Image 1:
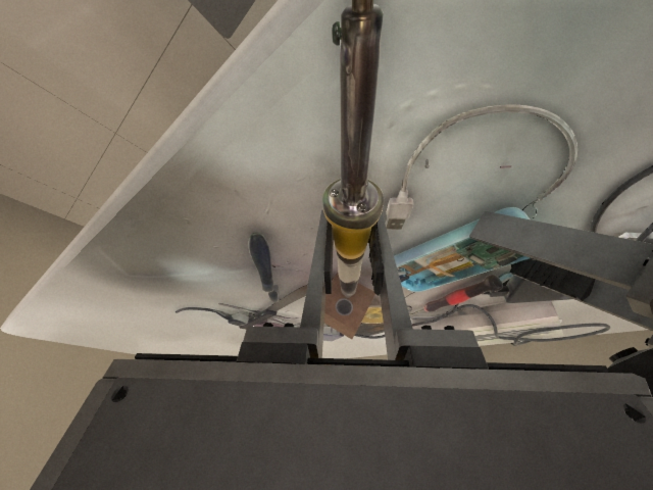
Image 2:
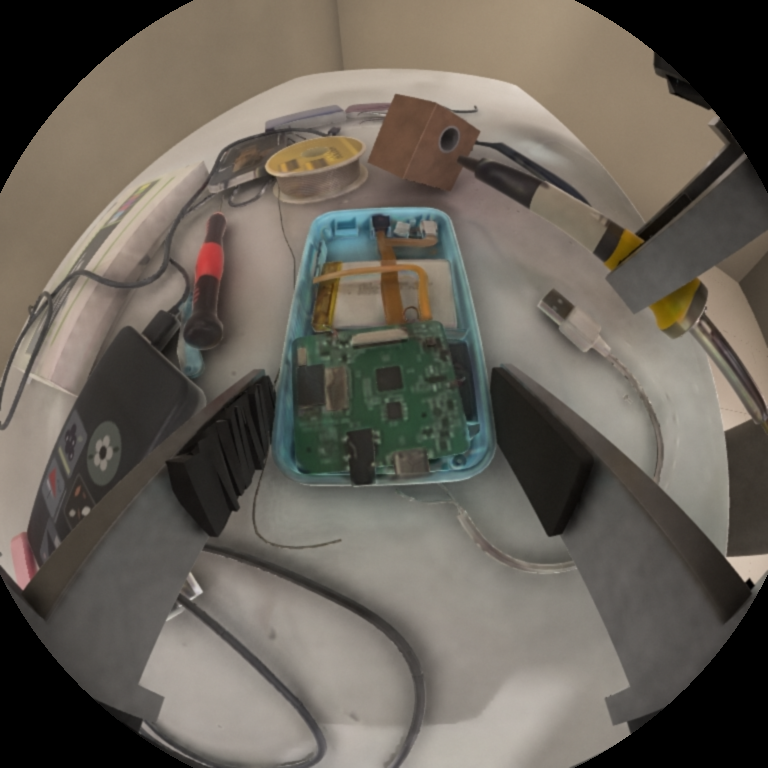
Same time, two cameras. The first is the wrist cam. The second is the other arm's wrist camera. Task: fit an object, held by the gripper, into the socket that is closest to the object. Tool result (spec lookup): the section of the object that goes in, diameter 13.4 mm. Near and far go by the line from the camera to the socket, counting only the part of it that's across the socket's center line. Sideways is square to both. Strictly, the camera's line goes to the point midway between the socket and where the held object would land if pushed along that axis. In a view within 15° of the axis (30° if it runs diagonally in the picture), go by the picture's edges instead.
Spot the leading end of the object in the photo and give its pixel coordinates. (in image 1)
(348, 294)

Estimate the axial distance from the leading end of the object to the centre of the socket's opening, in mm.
10.6 mm

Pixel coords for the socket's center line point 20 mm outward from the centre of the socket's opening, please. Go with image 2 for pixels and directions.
(479, 152)

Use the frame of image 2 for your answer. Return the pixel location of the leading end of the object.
(460, 159)

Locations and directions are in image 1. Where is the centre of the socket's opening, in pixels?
(344, 307)

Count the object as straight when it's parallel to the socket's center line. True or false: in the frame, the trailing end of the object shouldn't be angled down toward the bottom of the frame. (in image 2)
False

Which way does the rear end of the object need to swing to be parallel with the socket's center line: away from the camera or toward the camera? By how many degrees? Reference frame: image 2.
toward, 6 deg

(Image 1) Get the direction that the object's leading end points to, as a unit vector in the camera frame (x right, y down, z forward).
[0.05, 0.54, 0.84]

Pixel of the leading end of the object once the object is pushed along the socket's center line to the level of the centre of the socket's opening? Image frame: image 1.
(346, 299)

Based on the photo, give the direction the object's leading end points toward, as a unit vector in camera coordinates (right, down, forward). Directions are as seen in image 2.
[-0.71, -0.63, 0.31]

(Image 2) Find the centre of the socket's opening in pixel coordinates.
(449, 139)

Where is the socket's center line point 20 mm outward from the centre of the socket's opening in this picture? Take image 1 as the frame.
(346, 299)

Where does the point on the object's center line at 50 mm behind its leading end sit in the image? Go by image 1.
(349, 270)

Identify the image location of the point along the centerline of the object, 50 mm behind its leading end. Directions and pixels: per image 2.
(547, 201)

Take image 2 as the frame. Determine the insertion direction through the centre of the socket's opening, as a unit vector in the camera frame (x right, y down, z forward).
[-0.63, -0.71, 0.33]

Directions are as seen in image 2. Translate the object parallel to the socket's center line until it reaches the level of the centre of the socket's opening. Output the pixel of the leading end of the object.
(445, 153)

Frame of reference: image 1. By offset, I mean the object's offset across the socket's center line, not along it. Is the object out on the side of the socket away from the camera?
Yes

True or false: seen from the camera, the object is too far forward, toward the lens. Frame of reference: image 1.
False

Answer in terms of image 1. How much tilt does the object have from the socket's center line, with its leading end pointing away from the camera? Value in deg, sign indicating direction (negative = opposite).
+2
